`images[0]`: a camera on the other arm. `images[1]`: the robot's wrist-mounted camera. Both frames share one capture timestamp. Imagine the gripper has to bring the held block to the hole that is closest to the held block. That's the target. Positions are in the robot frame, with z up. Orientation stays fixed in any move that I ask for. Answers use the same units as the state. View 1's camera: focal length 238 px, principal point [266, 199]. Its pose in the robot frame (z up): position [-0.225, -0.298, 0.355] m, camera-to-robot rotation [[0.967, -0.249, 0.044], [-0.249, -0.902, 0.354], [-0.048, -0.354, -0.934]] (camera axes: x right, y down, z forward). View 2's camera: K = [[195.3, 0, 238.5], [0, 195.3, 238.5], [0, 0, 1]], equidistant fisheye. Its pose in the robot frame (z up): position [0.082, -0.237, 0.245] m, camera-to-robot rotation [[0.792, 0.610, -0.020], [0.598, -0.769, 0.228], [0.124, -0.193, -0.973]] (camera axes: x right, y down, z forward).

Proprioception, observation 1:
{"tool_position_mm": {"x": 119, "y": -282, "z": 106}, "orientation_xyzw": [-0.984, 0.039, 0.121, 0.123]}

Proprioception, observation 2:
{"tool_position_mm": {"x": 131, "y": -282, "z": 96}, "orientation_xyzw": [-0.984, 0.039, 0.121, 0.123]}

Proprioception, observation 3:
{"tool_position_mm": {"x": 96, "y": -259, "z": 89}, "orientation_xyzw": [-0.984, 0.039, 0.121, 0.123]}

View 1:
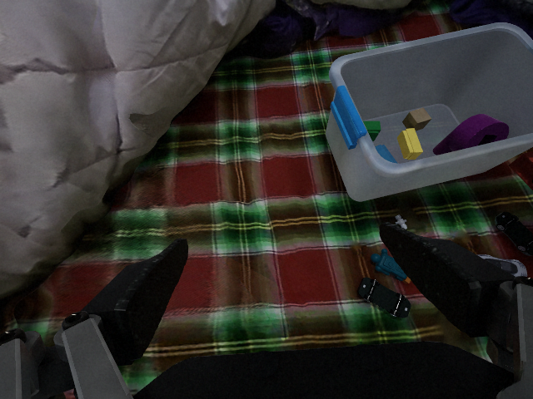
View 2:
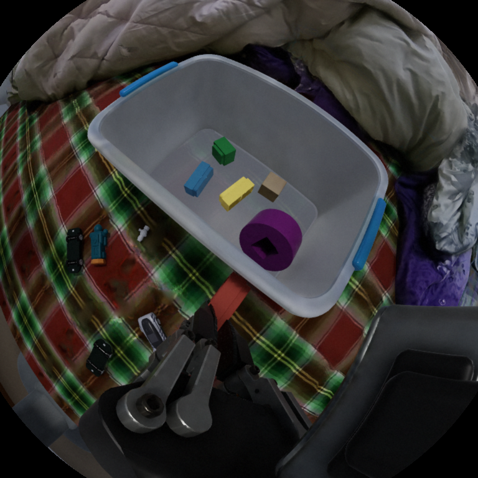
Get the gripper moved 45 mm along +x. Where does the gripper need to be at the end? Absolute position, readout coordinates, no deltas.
{"x": 141, "y": -259, "z": 89}
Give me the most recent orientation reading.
[-0.984, 0.039, 0.121, 0.123]
